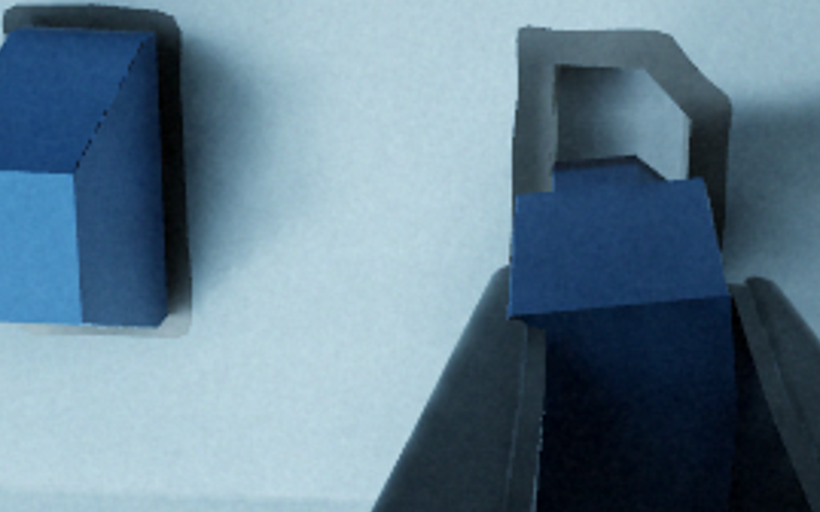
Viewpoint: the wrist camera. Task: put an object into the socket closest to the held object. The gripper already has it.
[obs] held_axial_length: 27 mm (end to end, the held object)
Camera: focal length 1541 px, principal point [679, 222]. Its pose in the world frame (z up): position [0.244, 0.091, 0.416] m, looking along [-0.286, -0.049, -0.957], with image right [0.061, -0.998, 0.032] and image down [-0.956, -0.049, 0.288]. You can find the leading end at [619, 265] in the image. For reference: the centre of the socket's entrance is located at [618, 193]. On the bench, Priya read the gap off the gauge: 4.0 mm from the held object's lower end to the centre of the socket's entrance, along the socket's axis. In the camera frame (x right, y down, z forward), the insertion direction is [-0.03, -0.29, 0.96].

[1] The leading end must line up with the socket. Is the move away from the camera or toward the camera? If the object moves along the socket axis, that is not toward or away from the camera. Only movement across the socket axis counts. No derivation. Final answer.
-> Toward

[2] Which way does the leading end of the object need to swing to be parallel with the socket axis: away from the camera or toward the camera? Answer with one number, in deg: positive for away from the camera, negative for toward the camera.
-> +7

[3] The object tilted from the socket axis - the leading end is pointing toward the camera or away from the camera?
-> Toward

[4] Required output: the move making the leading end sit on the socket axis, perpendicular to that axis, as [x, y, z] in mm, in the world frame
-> [4.2, 0.3, 0.0]

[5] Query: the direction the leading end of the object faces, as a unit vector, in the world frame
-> [0.12, 0.04, -0.99]

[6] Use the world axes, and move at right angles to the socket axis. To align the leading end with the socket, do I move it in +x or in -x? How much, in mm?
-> +x, 4 mm

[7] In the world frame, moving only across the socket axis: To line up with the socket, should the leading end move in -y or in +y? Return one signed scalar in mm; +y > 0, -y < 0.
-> 0

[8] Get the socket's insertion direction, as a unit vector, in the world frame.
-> [0.00, 0.00, -1.00]

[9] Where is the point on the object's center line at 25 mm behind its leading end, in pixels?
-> [634, 457]

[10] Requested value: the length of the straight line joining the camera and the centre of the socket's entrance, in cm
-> 11.2 cm

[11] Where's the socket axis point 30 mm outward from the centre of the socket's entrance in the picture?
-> [614, 343]

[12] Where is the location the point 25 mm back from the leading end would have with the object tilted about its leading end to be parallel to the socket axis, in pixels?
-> [617, 407]

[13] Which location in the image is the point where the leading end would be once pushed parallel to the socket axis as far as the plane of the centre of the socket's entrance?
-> [619, 248]

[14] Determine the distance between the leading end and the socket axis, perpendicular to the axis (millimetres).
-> 4 mm
